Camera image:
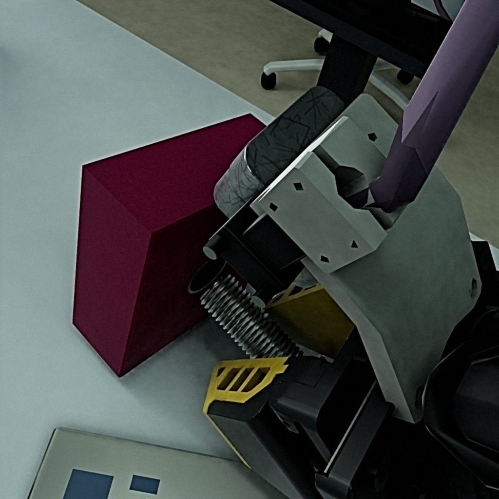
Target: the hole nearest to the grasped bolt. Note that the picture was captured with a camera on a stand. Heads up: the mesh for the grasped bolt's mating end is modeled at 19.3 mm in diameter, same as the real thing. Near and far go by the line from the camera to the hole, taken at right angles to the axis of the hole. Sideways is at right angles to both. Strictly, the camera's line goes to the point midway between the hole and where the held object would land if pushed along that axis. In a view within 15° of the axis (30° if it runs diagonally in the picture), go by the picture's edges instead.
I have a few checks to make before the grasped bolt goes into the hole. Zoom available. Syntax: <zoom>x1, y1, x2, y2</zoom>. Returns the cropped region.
<zoom>160, 230, 330, 400</zoom>
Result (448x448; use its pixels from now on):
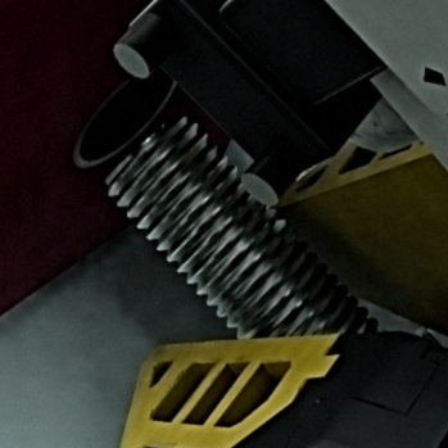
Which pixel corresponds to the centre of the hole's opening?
x=128, y=113
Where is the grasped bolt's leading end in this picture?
x=142, y=145
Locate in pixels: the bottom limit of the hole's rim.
x=82, y=159
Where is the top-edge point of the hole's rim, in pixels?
x=173, y=67
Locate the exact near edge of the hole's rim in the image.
x=112, y=97
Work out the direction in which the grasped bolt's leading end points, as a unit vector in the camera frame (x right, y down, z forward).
[-0.68, -0.73, 0.06]
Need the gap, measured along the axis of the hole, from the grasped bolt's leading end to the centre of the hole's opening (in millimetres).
5.5 mm
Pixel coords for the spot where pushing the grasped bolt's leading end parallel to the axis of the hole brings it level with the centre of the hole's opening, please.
x=120, y=124
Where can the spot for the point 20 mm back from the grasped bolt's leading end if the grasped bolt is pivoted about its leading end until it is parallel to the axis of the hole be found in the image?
x=224, y=226
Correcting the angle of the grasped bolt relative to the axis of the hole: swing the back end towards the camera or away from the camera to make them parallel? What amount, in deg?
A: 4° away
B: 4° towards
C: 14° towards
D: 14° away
C
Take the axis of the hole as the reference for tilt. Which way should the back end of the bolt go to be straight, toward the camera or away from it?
Toward the camera, by 14°.
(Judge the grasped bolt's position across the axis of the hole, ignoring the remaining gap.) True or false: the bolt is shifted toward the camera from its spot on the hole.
False
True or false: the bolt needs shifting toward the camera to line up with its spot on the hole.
True
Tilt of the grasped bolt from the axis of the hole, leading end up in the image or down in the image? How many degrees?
Up, 3°
